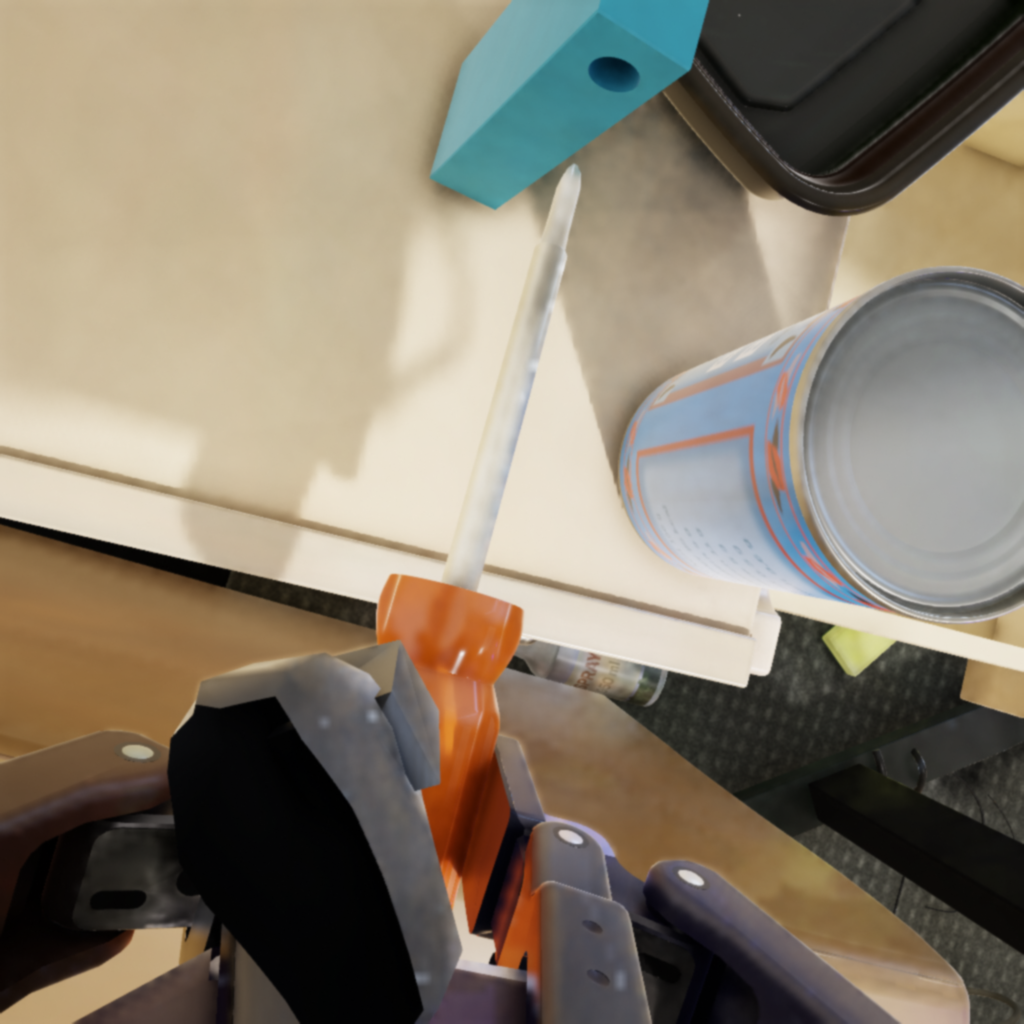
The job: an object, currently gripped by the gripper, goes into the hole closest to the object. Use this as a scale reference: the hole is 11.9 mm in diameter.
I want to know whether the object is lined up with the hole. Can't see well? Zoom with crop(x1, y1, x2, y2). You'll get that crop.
crop(370, 0, 730, 360)
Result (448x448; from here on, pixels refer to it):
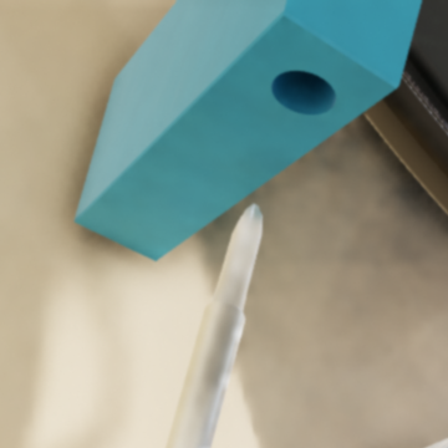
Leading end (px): (254, 205)
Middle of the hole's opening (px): (303, 93)
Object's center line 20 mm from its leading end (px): (228, 302)
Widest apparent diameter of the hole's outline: 66 px
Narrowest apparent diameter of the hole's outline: 41 px
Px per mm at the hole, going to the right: 5.6
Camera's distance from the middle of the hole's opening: 20.1 cm
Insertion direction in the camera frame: [0.26, -0.96, 0.06]
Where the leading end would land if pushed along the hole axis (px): (284, 99)

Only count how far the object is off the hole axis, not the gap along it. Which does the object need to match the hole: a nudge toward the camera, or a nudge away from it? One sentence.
It needs a nudge toward the camera.

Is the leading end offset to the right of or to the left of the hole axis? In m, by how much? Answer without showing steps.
0.0031 m left

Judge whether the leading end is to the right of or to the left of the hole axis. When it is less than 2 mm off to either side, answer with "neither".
Left

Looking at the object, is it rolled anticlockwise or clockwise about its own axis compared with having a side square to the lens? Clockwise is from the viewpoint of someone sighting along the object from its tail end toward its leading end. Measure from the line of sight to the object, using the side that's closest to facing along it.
Clockwise

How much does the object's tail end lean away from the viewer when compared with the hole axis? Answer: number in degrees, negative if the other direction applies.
-8

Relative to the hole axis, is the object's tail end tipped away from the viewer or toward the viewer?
Toward
